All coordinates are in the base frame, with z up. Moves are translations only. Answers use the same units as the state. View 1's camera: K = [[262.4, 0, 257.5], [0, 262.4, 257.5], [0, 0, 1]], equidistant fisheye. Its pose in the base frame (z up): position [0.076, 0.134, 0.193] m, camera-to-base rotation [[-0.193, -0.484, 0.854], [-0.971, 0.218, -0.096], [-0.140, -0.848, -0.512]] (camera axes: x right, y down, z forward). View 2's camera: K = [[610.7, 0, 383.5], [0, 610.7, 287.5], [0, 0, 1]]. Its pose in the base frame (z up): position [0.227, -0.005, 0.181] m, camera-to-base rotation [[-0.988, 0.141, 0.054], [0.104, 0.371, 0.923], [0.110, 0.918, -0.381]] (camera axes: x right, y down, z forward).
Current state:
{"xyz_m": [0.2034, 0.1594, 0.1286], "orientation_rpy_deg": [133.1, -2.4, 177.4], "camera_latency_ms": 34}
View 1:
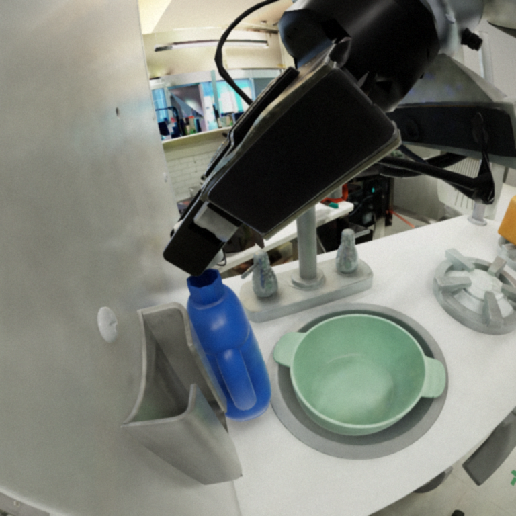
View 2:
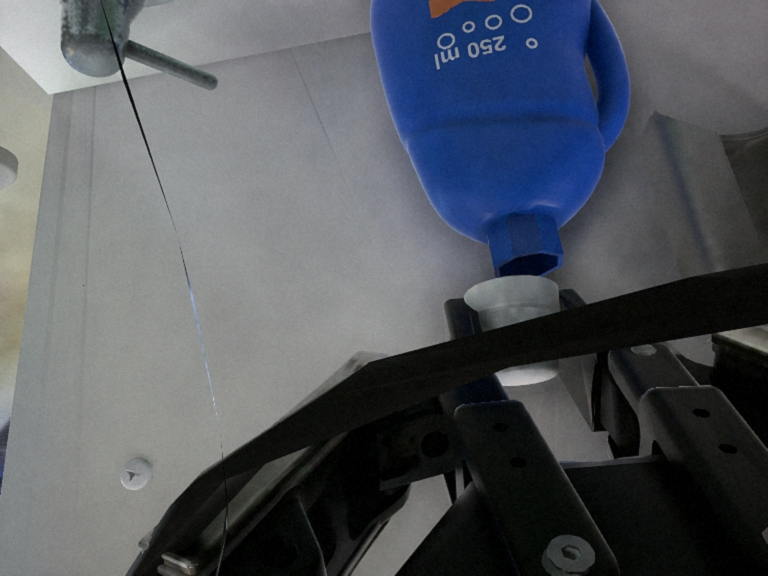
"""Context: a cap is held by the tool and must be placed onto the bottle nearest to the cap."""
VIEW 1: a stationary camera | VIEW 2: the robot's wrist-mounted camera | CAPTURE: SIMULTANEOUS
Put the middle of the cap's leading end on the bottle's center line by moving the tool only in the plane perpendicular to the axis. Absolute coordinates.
[0.1970, 0.1602, 0.1286]
